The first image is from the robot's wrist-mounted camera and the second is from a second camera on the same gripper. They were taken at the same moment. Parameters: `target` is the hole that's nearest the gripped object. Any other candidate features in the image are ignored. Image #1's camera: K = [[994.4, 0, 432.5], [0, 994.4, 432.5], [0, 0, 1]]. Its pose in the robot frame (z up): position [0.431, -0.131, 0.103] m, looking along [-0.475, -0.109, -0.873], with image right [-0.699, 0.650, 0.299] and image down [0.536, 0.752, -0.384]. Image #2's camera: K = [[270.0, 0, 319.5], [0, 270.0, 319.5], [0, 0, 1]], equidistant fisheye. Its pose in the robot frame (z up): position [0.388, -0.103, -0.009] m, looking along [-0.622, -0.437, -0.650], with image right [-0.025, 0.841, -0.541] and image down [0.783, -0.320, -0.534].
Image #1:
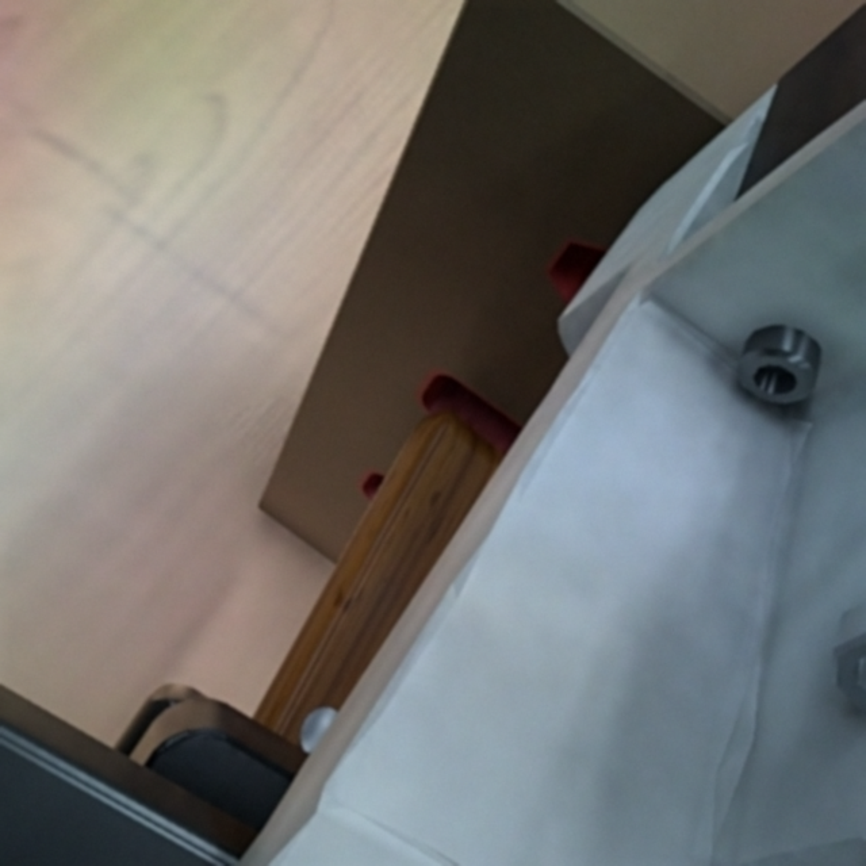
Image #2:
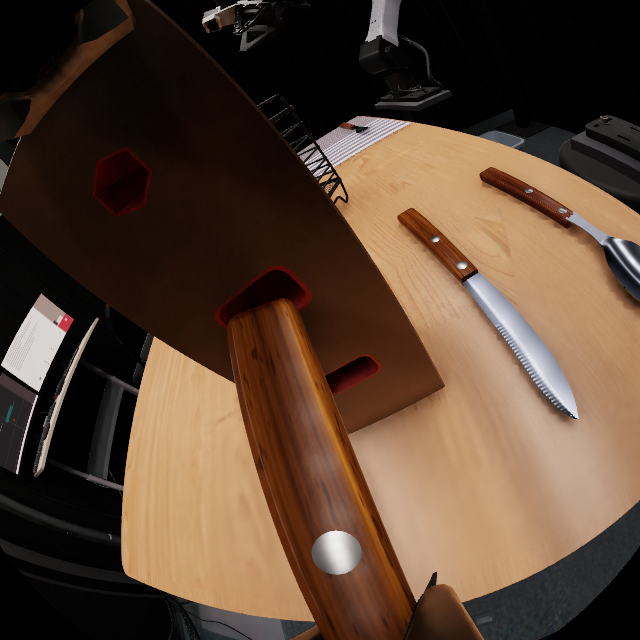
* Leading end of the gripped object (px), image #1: [474, 432]
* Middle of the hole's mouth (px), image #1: [481, 425]
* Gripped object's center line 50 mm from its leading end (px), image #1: [327, 694]
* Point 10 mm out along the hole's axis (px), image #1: [451, 467]
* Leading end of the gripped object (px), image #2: [260, 312]
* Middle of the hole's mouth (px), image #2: [262, 307]
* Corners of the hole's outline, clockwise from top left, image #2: [213, 315], [278, 264], [313, 299], [250, 341]
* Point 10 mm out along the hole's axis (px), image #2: [263, 334]
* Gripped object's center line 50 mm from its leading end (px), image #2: [327, 519]
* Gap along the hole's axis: 2.1 mm
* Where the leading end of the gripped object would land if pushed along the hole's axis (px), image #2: [260, 307]
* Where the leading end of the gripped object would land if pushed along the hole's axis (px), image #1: [480, 423]
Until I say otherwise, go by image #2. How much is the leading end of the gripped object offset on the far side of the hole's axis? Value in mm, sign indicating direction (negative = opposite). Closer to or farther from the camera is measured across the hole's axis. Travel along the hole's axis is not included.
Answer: -0.1
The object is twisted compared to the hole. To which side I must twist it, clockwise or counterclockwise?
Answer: Counterclockwise
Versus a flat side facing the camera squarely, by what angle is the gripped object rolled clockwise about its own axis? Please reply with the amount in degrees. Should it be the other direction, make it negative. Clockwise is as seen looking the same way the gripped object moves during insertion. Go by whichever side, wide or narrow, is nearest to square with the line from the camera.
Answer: -7
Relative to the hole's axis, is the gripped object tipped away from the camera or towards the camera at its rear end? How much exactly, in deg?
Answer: Away, 1 degree
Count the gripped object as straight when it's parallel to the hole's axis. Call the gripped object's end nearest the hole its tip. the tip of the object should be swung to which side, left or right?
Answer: right
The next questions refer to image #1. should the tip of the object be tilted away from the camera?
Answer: yes
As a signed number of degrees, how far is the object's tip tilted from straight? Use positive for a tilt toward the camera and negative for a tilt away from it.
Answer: +7°
